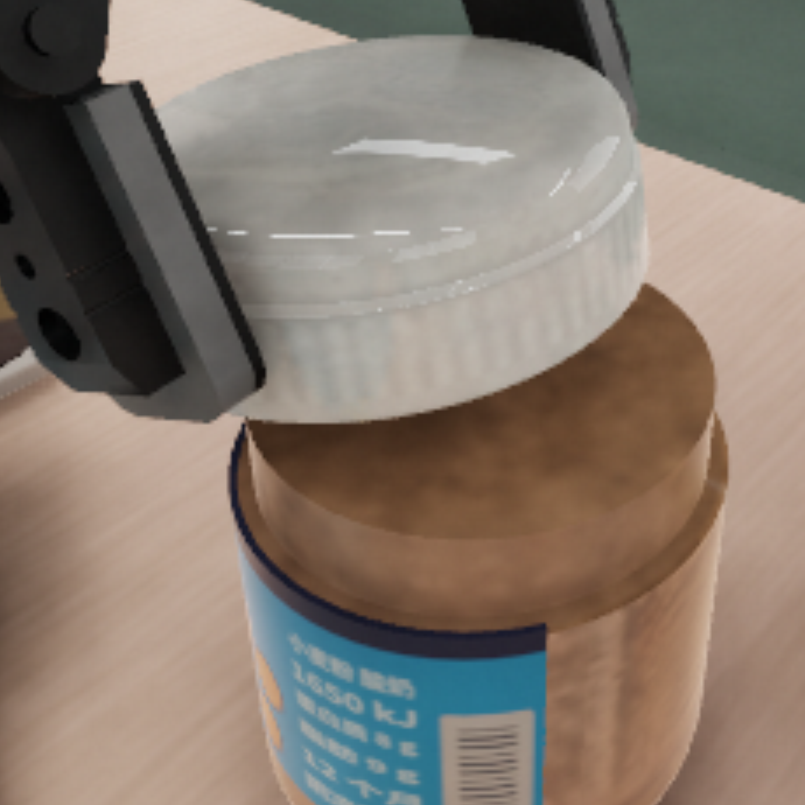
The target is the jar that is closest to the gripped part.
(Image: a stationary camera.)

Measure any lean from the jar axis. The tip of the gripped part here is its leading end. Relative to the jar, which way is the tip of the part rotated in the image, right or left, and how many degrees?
Right, 7 degrees
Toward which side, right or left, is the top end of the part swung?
left
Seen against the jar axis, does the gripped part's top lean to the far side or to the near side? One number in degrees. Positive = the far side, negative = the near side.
5
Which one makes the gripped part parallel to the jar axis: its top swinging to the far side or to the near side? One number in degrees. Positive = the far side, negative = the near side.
-5
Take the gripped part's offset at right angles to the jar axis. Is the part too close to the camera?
No.
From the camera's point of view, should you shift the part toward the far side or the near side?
The near side
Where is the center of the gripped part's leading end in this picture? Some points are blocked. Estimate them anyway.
(399, 274)
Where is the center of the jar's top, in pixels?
(487, 370)
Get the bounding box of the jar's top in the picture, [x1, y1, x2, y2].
[244, 244, 716, 538]
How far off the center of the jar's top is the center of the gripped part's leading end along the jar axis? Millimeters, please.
6 mm
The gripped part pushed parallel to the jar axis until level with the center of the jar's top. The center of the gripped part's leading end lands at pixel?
(401, 307)
